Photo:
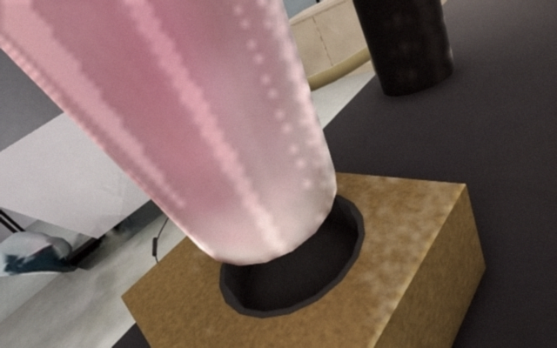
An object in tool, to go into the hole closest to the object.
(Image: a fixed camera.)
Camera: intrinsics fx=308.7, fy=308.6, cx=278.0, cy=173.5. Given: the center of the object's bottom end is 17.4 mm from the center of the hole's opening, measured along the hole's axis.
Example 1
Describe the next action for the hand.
Tilt the object's tail end 17.1° away from the camera, pivoting on its leading end. Shift the object 1.1 mm left and 1.8 mm towards the camera. Then slide it straight in.

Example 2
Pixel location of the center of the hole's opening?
x=287, y=244

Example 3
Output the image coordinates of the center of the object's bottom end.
x=260, y=193

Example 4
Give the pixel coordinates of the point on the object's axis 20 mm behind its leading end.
x=227, y=138

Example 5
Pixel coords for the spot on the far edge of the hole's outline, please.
x=267, y=212

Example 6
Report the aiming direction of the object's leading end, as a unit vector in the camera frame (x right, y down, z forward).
[0.32, 0.66, 0.68]

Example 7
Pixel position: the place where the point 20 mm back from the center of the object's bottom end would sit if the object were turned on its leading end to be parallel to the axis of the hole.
x=220, y=130

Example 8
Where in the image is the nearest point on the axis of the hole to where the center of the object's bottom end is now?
x=258, y=198

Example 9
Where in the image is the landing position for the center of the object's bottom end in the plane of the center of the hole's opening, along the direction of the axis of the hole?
x=288, y=238

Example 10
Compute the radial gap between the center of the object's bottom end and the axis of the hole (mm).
2.1

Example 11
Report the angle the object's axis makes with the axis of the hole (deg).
17.1
